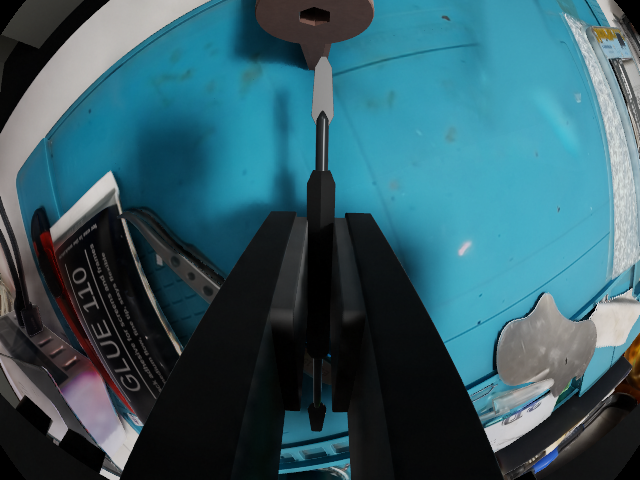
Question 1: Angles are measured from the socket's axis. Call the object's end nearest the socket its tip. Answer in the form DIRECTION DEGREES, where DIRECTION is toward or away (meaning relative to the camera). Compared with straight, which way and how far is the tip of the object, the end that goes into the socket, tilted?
toward 8
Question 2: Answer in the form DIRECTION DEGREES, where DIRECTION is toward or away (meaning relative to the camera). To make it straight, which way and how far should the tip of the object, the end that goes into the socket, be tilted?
away 8
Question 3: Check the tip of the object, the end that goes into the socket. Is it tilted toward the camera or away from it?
Toward the camera
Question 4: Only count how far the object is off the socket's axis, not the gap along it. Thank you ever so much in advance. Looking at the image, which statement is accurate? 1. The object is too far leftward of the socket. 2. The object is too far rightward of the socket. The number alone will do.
2
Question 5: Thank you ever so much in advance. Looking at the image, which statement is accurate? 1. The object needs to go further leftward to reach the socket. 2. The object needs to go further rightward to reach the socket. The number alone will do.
1
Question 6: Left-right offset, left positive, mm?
-2.3 mm
